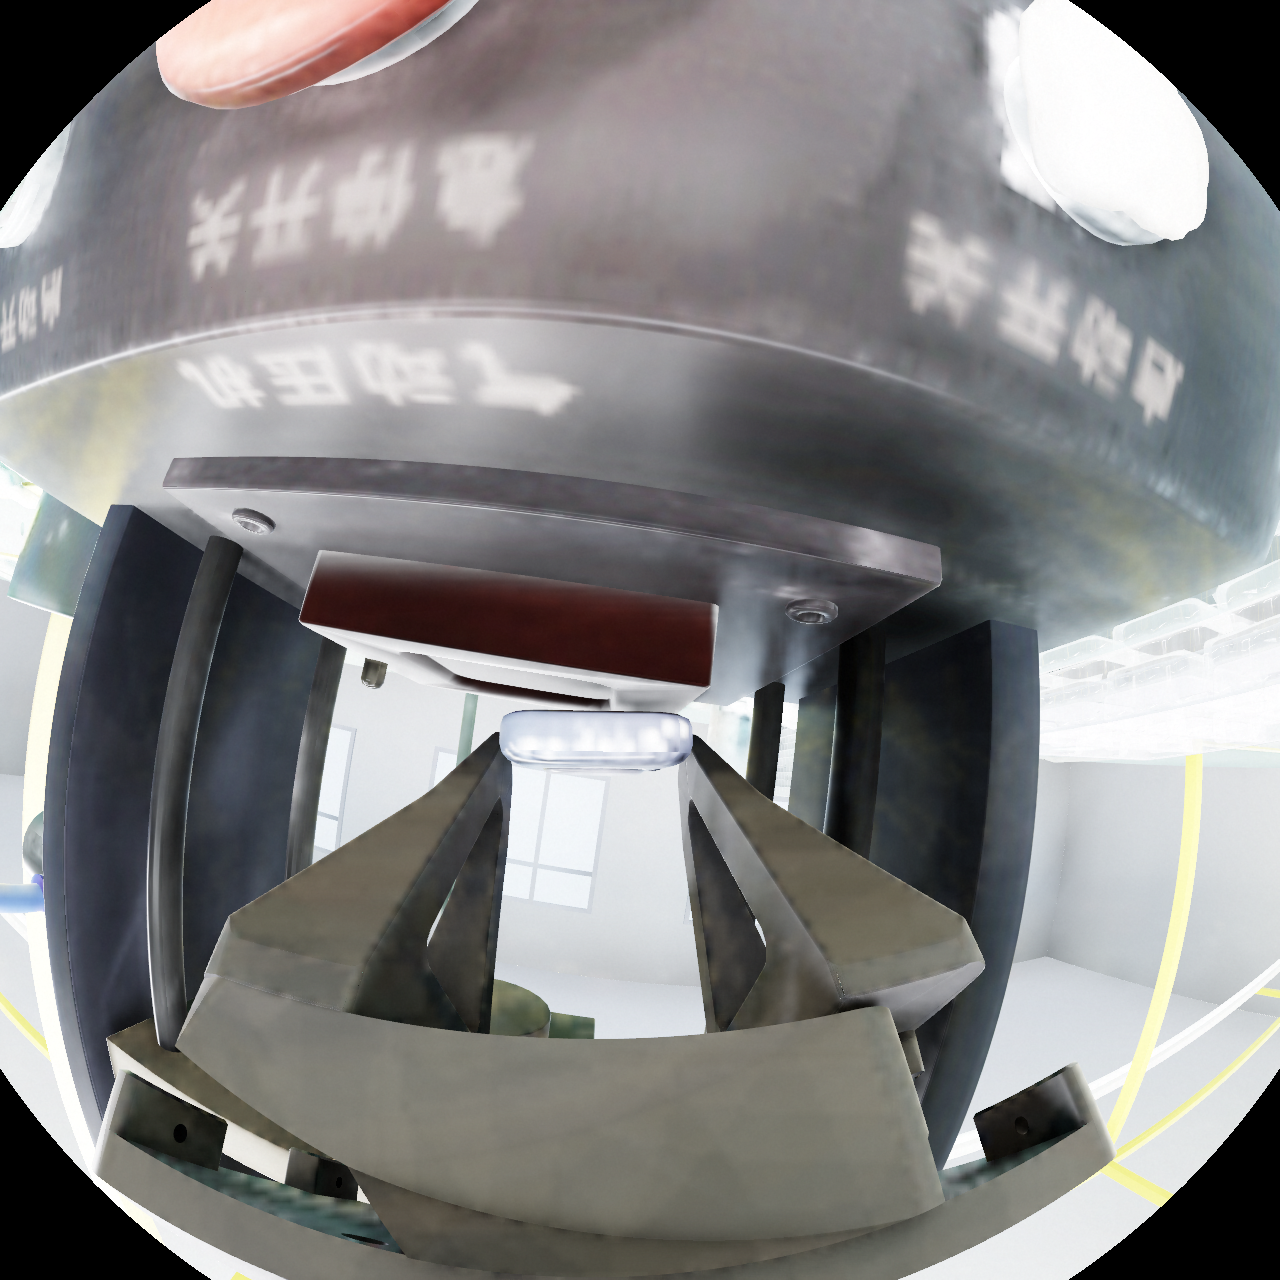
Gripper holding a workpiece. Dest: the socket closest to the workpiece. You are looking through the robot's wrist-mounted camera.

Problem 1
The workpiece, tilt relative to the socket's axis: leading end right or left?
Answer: Left

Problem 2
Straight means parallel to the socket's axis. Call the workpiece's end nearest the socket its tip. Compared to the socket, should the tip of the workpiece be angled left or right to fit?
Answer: Right.

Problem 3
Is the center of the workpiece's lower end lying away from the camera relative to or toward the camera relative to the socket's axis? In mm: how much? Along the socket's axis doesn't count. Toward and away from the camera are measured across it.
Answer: 8.2 mm toward

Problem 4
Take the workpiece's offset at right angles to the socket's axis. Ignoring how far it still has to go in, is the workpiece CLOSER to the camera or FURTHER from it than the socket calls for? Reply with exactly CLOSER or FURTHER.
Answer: CLOSER

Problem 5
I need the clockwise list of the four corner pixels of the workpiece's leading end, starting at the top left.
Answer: (495, 706), (699, 710), (662, 734), (520, 731)

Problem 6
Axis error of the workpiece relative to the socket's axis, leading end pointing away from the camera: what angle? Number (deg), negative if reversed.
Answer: +3

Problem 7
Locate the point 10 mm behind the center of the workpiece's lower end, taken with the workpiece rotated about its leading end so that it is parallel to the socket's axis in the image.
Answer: (587, 767)

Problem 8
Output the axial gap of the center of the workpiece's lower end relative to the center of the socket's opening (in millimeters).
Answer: 6.3

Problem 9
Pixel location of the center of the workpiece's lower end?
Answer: (594, 723)

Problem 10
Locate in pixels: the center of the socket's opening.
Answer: (517, 686)

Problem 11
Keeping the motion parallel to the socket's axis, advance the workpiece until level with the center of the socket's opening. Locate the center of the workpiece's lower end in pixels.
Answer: (598, 696)

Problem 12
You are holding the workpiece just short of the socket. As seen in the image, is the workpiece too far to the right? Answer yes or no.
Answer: Yes

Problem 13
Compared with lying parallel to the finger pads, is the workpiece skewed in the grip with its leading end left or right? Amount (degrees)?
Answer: 0 degrees

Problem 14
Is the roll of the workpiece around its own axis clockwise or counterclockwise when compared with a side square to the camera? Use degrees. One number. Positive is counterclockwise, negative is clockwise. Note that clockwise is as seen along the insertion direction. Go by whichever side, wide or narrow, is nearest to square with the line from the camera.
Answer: -2

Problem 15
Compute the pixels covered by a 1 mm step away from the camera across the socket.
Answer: 0.6

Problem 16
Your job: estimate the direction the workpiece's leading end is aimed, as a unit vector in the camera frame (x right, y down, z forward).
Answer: [0.00, -0.96, 0.28]

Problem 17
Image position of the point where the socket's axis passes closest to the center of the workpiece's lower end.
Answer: (513, 712)

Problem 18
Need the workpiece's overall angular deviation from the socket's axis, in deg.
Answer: 8
